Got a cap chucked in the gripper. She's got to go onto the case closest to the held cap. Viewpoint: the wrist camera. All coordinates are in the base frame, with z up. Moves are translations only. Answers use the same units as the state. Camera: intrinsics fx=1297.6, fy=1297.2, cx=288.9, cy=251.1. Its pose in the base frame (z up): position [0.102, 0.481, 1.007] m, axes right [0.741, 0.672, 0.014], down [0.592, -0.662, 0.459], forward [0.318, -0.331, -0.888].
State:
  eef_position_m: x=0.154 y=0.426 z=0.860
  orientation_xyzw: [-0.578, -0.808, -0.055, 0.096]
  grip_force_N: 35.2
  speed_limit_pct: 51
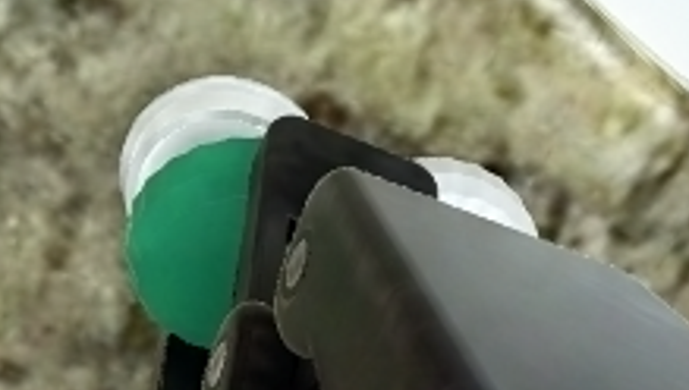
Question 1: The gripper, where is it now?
x=0.154 y=0.426 z=0.860
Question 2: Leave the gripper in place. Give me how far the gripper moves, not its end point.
x=0.000 y=0.000 z=0.000
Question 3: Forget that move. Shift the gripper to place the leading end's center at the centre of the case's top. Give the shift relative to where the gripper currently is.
x=-0.001 y=-0.005 z=-0.016
